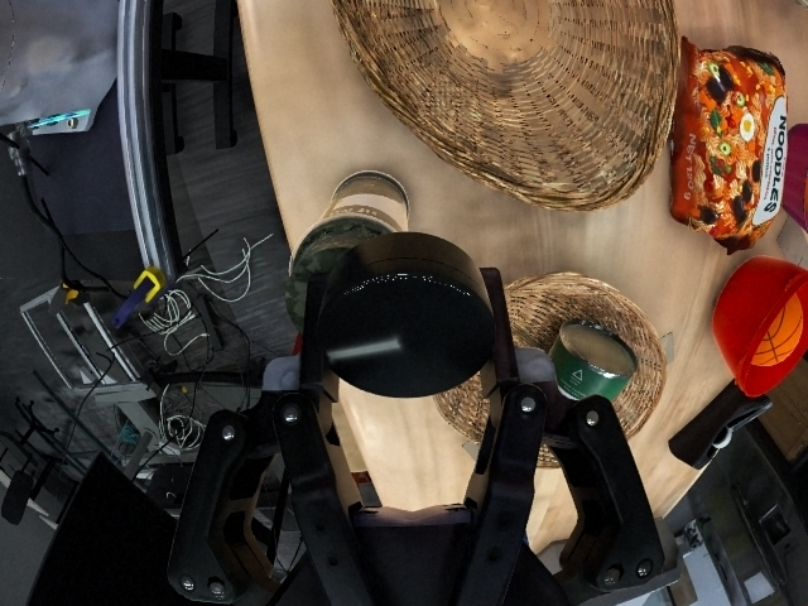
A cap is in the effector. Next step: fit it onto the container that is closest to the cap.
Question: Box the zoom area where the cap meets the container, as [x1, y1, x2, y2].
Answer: [240, 140, 660, 560]
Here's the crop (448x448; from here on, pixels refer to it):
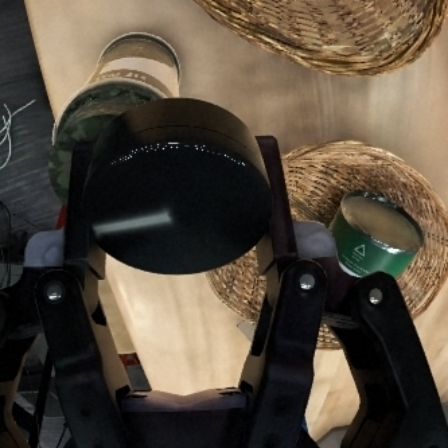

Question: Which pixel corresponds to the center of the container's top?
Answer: (112, 175)

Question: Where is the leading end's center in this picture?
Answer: (176, 172)

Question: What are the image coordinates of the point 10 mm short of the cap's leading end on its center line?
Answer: (177, 195)

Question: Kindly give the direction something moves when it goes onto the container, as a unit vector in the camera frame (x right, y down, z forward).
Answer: [-0.01, -0.51, 0.86]

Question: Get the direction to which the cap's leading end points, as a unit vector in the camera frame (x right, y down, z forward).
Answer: [0.00, -0.64, 0.77]

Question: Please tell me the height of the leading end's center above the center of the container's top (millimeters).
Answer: 5.5

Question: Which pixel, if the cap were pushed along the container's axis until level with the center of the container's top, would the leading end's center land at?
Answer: (176, 163)

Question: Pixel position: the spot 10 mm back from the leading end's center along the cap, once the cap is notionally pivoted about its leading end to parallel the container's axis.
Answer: (177, 191)

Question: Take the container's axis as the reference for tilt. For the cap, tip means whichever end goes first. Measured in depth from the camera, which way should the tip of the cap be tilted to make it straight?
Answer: Away from the camera

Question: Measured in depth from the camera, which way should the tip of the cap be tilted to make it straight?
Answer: Away from the camera

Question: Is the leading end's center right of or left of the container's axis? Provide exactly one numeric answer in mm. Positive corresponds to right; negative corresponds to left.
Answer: 19.3

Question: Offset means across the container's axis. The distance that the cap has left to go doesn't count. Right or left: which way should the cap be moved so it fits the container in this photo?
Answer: left

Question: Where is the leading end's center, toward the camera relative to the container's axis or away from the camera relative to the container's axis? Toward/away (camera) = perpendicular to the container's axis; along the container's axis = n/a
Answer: Toward
